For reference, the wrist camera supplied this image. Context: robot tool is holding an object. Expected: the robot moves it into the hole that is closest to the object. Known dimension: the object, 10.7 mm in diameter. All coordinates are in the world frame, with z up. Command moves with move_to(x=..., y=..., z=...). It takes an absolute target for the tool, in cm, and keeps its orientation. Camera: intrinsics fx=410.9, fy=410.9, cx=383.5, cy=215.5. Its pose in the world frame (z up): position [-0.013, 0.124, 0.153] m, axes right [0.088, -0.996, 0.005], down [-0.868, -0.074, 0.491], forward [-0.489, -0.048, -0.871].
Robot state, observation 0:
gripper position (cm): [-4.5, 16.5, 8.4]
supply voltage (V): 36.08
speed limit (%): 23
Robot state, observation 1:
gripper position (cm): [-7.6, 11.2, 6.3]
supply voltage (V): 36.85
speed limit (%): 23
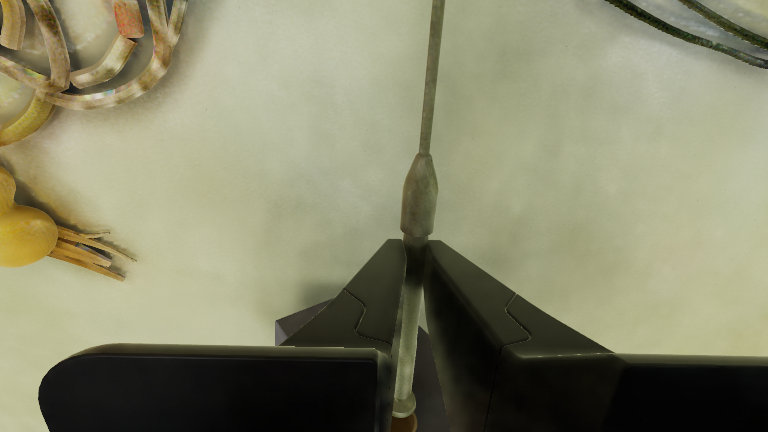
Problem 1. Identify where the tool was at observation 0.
[-4.5, 16.5, 8.4]
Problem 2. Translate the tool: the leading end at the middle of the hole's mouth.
move_to(x=-7.7, y=11.3, z=6.7)
